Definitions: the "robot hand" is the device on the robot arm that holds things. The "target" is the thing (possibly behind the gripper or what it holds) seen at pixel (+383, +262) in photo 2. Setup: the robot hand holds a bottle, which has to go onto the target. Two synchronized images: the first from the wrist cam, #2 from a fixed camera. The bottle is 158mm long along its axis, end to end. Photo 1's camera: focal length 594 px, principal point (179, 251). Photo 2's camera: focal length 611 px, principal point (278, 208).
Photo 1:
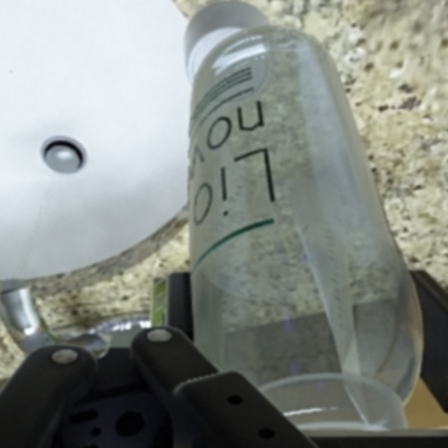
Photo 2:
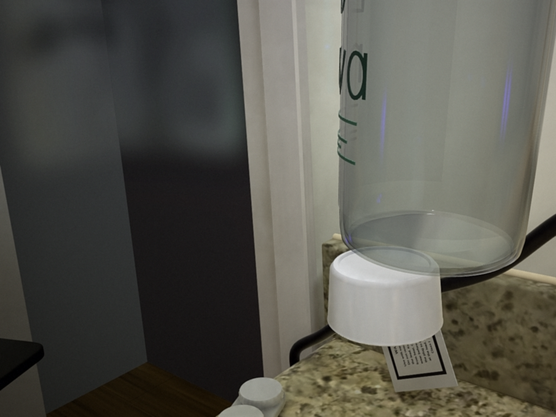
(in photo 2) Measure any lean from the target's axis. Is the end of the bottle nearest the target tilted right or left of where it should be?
left
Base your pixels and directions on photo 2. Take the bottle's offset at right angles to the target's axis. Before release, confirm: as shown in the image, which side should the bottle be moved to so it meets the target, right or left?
Left
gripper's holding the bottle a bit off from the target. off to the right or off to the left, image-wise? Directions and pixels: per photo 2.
to the right
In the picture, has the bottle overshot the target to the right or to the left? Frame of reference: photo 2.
It has overshot to the right.
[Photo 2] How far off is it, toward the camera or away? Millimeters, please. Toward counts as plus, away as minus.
-3.9 mm
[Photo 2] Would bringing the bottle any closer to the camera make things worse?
No
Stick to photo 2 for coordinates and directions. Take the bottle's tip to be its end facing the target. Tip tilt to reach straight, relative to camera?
2° toward the camera.
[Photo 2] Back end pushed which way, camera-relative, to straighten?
Away from the camera.
